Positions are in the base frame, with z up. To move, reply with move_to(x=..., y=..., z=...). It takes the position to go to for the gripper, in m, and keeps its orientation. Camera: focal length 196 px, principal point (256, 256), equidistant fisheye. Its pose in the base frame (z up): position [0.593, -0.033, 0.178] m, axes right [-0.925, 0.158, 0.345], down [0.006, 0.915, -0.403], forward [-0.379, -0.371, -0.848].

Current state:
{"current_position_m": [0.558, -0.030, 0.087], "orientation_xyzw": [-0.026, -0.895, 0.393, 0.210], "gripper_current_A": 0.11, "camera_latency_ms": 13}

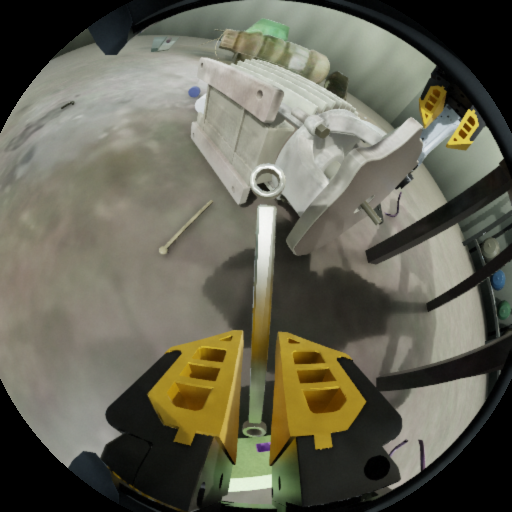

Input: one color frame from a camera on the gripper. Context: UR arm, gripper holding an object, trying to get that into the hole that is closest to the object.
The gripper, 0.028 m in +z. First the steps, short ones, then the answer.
Now at [0.558, -0.030, 0.087]
Move by [0.000, 0.000, 0.028]
x: 0.558 + 0.000 = 0.558
y: -0.030 + 0.000 = -0.030
z: 0.087 + 0.028 = 0.115
Answer: move_to(x=0.558, y=-0.030, z=0.115)
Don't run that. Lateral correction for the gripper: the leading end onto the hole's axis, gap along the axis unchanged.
move_to(x=0.550, y=-0.025, z=0.095)
